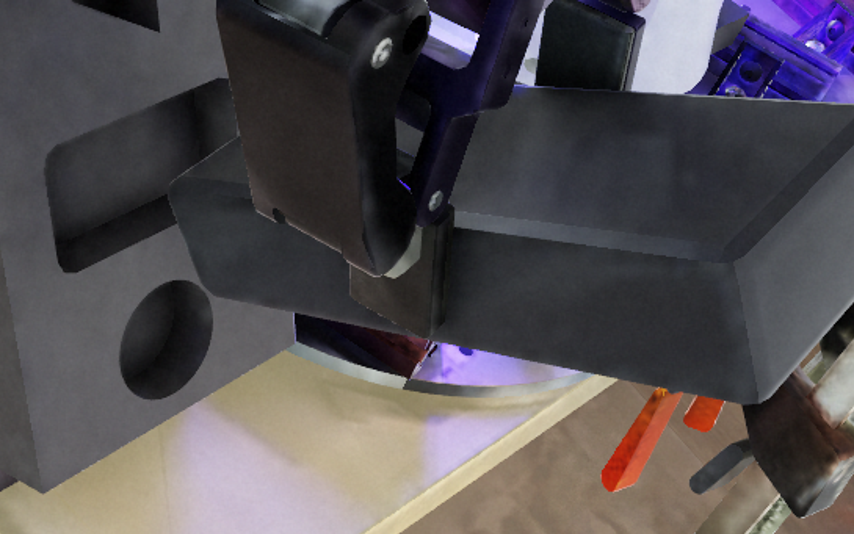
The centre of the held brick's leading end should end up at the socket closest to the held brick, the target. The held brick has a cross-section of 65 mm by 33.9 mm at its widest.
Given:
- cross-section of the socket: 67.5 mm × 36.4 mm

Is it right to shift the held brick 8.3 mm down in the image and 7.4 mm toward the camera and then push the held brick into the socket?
Not yet. Swing the held brick's tail end 8° down in the image and 7° away from the camera, pivoting on its leading end. Twist it 9° clockwise, as seen from its tail end. Then make that move, and slide it straight in.
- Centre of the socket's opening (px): [148, 173]
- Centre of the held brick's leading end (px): [263, 181]
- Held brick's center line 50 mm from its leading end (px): [406, 199]
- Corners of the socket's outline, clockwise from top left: [40, 151], [232, 72], [241, 192], [60, 280]
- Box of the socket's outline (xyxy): [40, 72, 241, 280]
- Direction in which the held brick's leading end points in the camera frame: [-0.73, -0.17, 0.67]
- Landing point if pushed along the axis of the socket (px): [176, 150]
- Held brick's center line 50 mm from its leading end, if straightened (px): [413, 233]
